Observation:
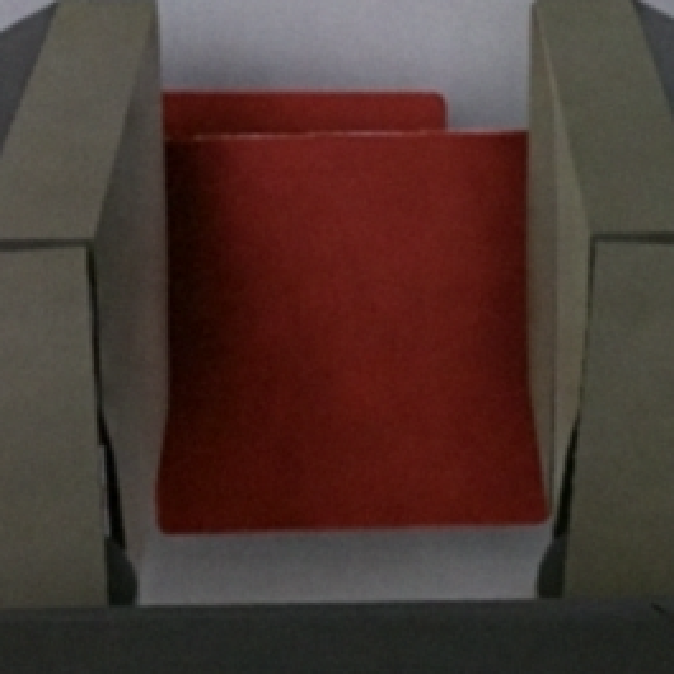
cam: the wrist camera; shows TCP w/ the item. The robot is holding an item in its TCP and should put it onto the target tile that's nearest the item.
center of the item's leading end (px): [350, 327]
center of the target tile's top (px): [274, 262]
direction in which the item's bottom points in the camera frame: [-0.03, 0.05, 1.00]
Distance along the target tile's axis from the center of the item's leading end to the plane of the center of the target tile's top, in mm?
Can't tell exactly when looking along the axis: about 8 to 26 mm. A look from the side would help.
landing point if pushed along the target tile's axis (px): [349, 330]
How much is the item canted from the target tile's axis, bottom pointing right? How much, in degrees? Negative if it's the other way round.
0
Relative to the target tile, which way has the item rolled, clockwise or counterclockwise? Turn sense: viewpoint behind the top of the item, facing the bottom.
counterclockwise
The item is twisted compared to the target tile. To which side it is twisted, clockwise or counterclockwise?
Counterclockwise
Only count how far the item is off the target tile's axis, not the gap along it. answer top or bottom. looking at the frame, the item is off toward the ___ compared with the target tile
bottom
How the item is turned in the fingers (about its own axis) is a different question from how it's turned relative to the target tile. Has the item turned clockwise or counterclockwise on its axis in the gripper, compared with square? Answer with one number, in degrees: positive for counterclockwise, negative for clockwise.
1
